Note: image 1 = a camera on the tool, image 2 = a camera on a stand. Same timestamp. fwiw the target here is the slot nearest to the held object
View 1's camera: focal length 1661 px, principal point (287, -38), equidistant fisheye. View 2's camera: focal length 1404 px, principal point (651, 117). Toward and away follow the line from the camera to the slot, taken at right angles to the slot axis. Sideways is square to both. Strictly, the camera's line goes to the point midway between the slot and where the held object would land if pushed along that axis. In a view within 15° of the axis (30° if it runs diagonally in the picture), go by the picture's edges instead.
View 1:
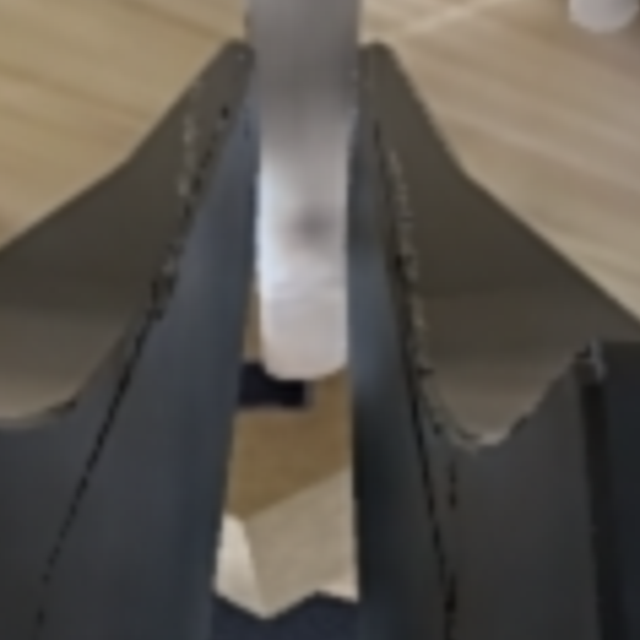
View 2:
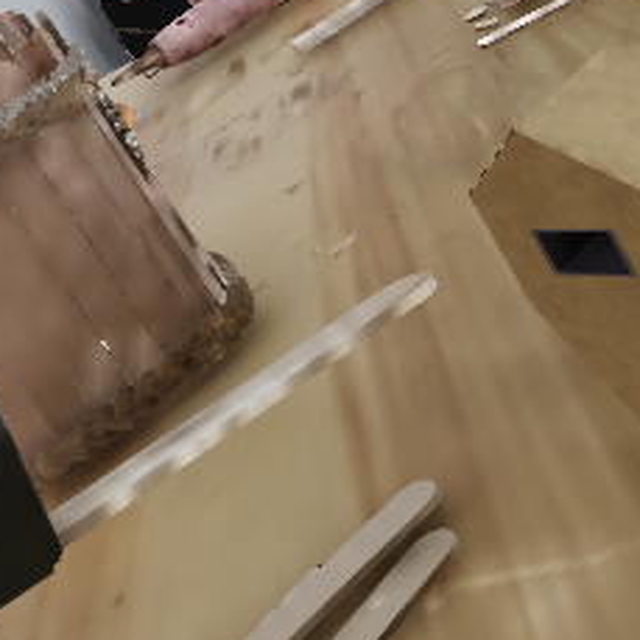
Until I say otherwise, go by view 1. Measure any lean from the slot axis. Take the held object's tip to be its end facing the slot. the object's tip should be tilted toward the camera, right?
yes
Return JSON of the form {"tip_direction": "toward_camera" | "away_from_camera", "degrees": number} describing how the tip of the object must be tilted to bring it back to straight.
{"tip_direction": "toward_camera", "degrees": 7.7}
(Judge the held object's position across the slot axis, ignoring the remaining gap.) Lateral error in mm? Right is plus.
7.3 mm
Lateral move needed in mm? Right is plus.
-7.3 mm
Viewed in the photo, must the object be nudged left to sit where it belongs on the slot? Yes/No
Yes
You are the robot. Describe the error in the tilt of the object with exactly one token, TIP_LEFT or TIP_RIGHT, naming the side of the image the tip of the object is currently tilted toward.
TIP_LEFT
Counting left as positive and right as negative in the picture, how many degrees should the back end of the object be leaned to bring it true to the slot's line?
3.4°
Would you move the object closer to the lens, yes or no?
No
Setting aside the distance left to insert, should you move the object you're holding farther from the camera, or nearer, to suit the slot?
Farther
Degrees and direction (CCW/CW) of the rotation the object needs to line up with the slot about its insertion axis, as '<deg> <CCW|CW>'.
6.0 CW
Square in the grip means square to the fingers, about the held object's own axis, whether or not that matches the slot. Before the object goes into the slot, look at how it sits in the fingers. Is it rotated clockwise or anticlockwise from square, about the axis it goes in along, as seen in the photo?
It's rotated anticlockwise from square.
